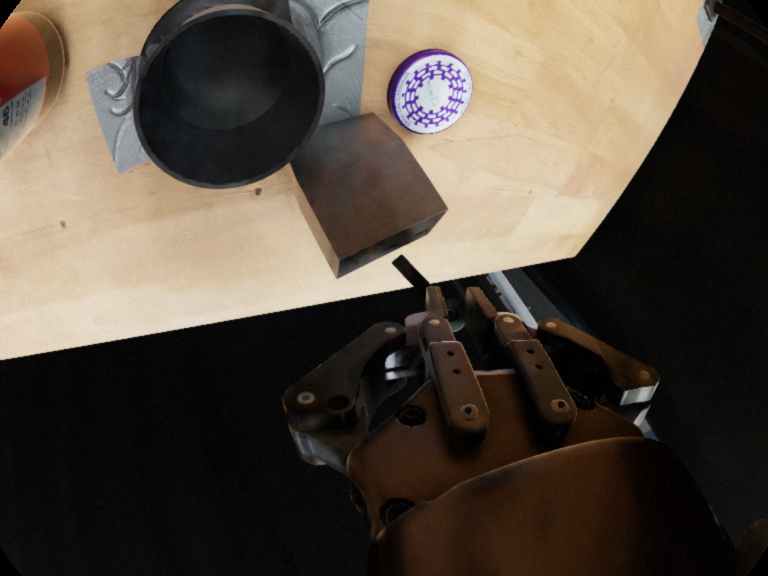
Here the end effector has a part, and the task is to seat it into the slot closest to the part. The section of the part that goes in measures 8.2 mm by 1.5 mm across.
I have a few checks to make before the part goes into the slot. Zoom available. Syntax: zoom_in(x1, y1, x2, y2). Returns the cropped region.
zoom_in(340, 220, 440, 320)
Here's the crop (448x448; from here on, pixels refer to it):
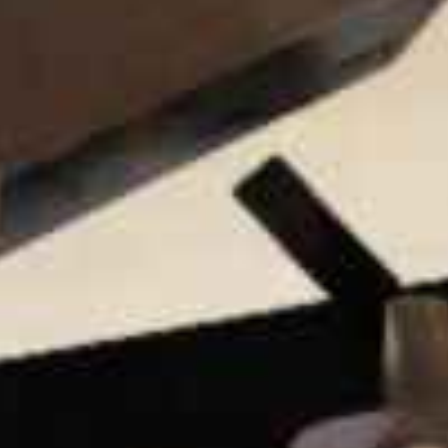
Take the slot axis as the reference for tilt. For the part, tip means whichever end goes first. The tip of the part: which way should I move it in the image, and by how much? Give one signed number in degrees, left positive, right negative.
-14°
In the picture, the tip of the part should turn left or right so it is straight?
right
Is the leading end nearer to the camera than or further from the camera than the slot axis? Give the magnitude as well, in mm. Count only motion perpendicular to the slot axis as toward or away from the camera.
Can't tell exactly from this view: somewhere between 9.0 mm nearer and 4.0 mm further. I'd look again from closer, or from another side.
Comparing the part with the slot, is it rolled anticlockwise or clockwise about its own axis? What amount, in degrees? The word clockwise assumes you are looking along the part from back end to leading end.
Can't tell exactly from this view: probably between 11° clockwise and 22° anticlockwise. A closer look or another angle would help.
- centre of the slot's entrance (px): [221, 125]
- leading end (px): [251, 170]
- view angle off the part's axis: 81°
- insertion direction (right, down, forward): [-0.49, -0.87, 0.10]
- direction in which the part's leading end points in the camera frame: [-0.68, -0.72, 0.11]
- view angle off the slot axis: 78°
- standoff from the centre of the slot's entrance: 7.3 mm
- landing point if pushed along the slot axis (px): [223, 121]
